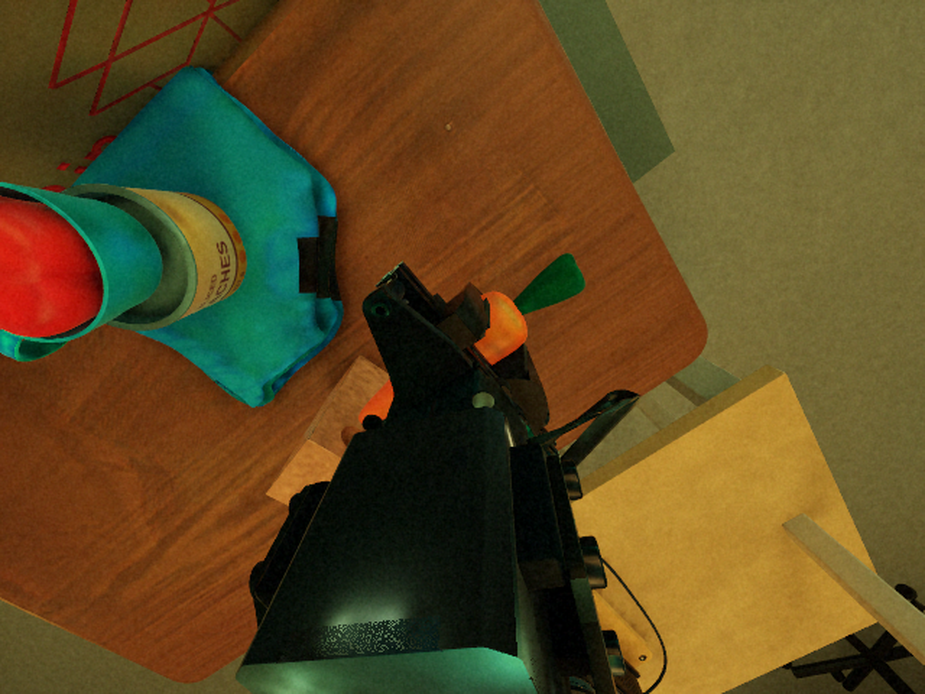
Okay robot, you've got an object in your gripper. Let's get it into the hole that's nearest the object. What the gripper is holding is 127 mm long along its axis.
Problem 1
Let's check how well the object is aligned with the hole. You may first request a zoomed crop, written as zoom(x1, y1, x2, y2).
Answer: zoom(280, 330, 430, 480)
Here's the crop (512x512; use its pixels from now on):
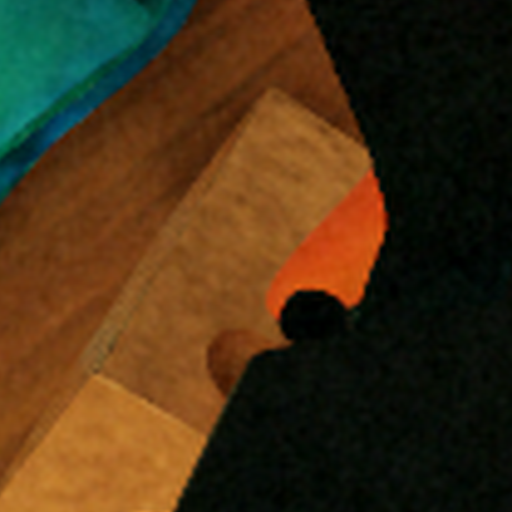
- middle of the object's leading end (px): x=272, y=311
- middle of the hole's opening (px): x=264, y=377
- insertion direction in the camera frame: [-0.63, 0.74, 0.25]

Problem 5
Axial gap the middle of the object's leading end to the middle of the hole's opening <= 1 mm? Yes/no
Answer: no
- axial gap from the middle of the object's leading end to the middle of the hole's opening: 8.0 mm
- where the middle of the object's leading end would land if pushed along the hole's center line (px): x=242, y=348
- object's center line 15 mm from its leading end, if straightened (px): x=330, y=240

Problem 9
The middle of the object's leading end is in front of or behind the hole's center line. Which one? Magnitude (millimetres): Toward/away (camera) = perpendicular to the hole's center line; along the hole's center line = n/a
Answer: behind, 2.3 mm

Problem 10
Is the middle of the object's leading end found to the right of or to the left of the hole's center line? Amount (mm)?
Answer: left, 5.1 mm
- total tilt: 14°
